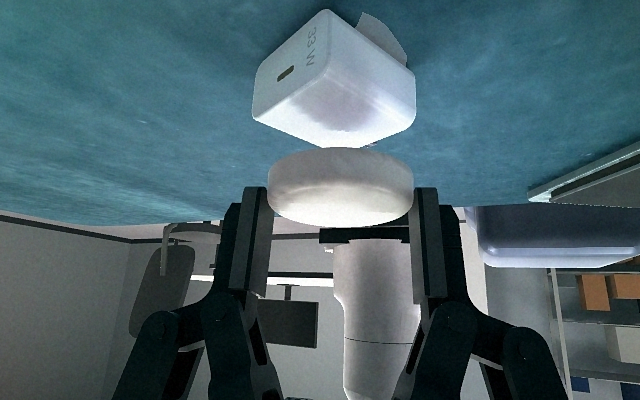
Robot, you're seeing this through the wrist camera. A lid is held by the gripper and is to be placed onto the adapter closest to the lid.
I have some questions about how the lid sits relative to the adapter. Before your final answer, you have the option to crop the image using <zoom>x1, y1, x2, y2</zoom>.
<zoom>240, 0, 530, 290</zoom>
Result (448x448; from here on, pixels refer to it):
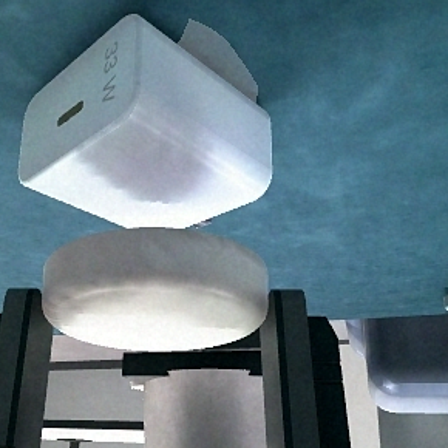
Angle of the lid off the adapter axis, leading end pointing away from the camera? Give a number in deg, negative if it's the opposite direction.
3
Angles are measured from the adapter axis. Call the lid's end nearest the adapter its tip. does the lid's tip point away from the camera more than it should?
yes
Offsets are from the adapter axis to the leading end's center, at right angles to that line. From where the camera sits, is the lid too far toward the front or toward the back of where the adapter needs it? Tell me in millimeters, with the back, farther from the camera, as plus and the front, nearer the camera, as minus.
-5.2 mm
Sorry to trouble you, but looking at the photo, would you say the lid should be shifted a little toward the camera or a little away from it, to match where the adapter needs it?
away
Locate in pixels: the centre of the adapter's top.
(142, 193)
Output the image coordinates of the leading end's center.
(154, 278)
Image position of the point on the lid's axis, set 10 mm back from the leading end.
(153, 315)
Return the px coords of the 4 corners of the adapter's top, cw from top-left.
(19, 187), (124, 116), (265, 198), (153, 241)
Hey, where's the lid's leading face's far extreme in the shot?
(151, 313)
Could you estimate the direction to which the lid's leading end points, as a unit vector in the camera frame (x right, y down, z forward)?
[0.04, -0.94, 0.33]
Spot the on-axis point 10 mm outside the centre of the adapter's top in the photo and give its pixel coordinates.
(140, 226)
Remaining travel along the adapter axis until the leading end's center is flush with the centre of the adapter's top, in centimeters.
2.64 cm
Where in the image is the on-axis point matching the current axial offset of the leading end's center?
(138, 284)
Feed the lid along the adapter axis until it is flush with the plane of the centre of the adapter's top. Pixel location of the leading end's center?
(157, 184)
